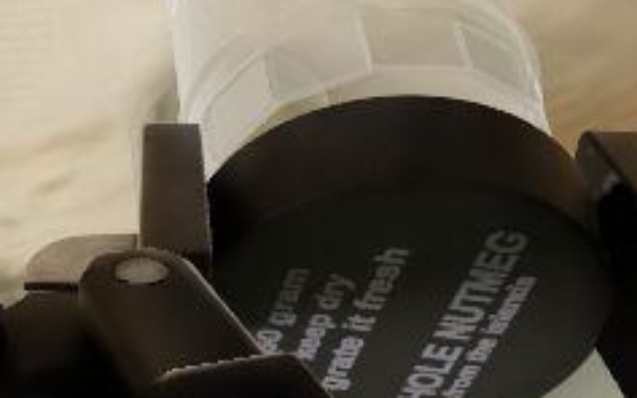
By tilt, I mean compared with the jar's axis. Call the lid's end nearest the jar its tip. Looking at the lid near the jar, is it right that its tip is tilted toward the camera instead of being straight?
No

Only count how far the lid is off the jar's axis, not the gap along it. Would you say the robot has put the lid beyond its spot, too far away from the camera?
Yes

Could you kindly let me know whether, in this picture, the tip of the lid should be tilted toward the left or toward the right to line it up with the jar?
The tip should be tilted toward the left.

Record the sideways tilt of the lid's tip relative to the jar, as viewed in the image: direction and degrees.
Right, 5.6°
